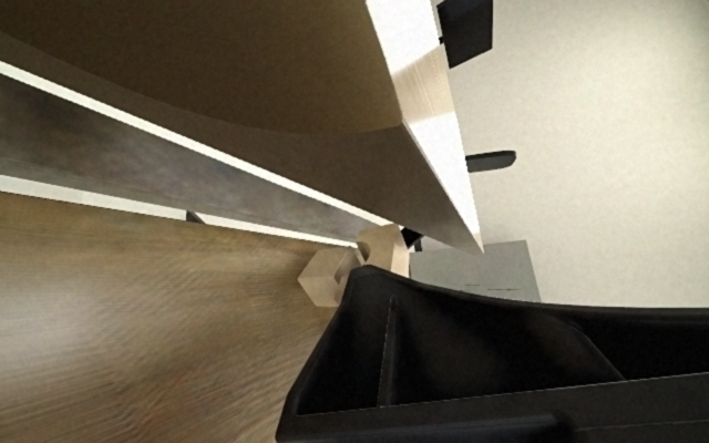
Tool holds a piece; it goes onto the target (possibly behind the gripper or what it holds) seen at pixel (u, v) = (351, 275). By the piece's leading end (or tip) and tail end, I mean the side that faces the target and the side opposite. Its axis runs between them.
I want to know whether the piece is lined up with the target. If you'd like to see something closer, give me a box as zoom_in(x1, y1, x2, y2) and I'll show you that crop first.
zoom_in(260, 220, 410, 370)
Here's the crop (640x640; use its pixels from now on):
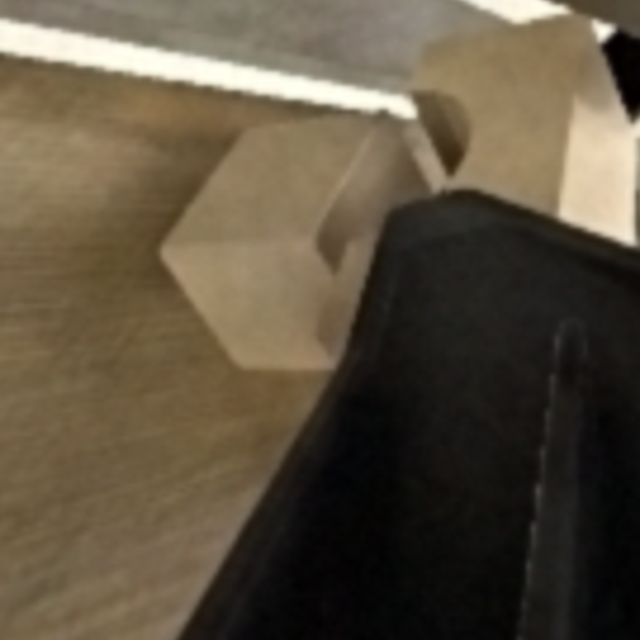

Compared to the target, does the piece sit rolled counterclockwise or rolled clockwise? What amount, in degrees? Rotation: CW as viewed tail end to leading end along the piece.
counterclockwise, 1 degree

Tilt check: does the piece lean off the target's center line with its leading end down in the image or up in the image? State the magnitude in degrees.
down, 3 degrees

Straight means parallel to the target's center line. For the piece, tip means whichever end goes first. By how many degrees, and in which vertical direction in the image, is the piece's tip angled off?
3° down

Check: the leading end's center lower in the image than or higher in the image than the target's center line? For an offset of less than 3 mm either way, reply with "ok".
ok

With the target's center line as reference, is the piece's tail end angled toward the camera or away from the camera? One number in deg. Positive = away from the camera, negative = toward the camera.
5
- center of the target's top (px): (391, 235)
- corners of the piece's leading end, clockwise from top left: (423, 43), (482, 169), (406, 483), (312, 334)
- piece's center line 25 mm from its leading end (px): (575, 212)
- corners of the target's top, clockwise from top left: (388, 100), (455, 230), (395, 381), (310, 241)
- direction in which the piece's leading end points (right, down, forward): [-0.89, 0.22, 0.39]
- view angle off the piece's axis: 65 degrees
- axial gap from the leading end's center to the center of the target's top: 4 mm
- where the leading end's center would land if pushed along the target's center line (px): (391, 235)
